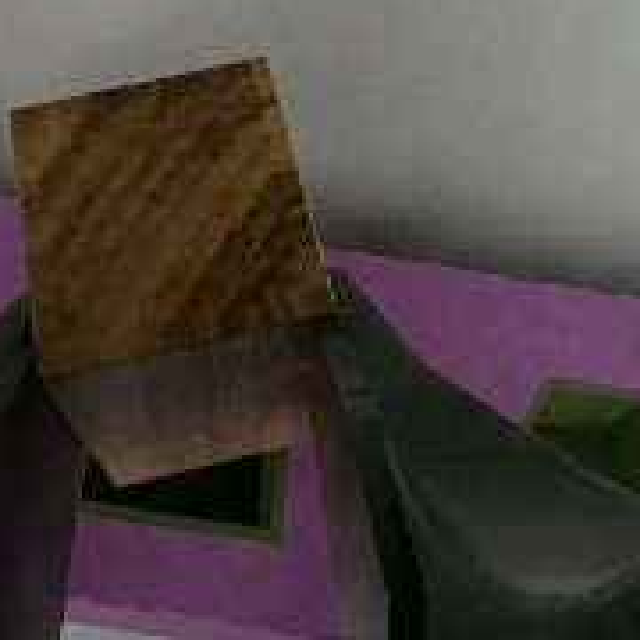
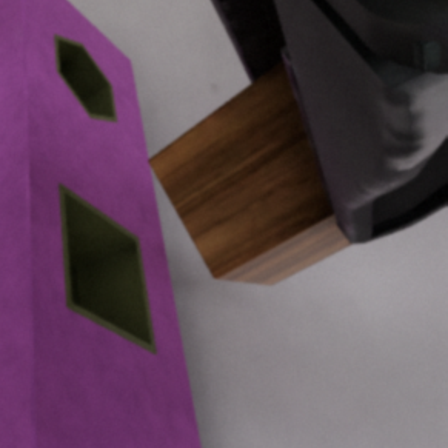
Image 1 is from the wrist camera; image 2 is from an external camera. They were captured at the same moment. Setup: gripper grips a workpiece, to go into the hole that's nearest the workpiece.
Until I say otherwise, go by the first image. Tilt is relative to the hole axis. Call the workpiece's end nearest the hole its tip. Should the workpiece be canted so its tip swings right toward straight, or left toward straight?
Left
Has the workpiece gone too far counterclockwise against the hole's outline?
Yes
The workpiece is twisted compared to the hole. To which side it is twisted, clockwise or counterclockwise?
Counterclockwise
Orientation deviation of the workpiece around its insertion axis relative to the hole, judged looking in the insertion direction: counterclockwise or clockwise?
counterclockwise
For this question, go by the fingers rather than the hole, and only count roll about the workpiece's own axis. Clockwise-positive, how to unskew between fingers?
+10.3°
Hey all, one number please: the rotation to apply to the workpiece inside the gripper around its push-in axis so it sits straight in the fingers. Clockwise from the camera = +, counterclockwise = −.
10.3°
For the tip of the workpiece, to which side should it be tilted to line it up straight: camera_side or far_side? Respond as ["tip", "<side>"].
["tip", "camera_side"]
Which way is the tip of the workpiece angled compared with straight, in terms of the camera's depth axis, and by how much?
Away from the camera, 5.1°
